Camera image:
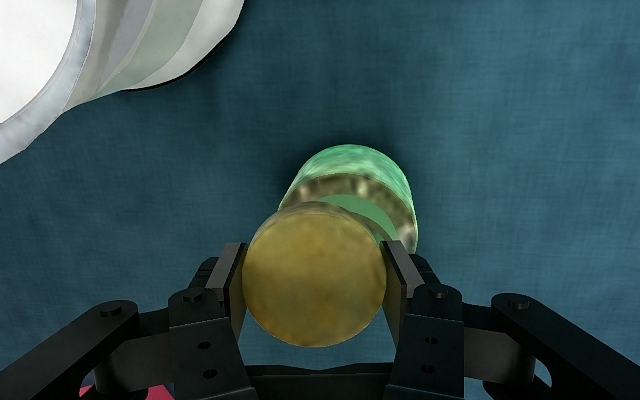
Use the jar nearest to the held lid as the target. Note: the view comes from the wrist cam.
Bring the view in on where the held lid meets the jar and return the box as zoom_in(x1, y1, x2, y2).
zoom_in(180, 100, 470, 390)
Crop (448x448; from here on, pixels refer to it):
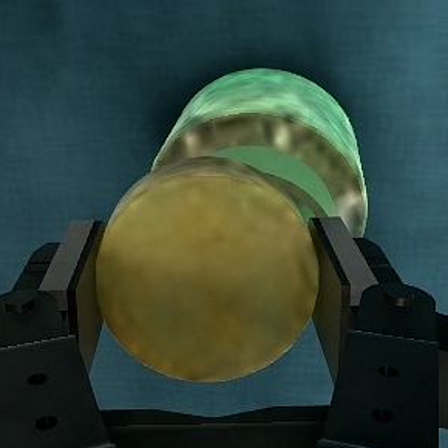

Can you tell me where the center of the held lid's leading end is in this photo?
(206, 256)

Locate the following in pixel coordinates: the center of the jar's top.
(247, 248)

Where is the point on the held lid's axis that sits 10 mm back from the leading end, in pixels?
(207, 273)

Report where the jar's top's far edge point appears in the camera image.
(232, 316)

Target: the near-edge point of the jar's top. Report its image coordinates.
(265, 172)

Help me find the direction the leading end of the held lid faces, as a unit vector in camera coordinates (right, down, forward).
[-0.02, -0.24, 0.97]

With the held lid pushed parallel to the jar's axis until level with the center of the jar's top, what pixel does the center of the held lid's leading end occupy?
(212, 234)

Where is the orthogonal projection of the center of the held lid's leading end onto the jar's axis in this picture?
(244, 270)

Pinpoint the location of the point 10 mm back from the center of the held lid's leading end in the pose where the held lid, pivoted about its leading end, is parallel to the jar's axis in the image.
(199, 282)

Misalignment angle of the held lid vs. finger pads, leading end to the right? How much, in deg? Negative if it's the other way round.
0

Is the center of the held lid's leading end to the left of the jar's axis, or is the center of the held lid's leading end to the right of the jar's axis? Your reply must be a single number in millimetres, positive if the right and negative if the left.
-9

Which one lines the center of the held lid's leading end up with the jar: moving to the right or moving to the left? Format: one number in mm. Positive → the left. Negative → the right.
-9

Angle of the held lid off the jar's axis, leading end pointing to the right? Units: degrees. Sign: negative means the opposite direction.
-7

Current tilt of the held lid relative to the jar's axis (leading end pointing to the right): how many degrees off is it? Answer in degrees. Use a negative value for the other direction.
-7

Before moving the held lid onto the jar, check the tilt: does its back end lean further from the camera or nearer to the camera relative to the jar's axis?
Nearer

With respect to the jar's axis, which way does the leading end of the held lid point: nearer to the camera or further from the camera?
Further

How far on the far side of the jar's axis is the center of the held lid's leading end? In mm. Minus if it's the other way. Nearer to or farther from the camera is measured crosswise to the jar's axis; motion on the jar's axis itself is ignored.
-2

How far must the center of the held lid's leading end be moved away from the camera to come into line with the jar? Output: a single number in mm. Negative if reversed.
2

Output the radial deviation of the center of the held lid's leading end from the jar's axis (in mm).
9
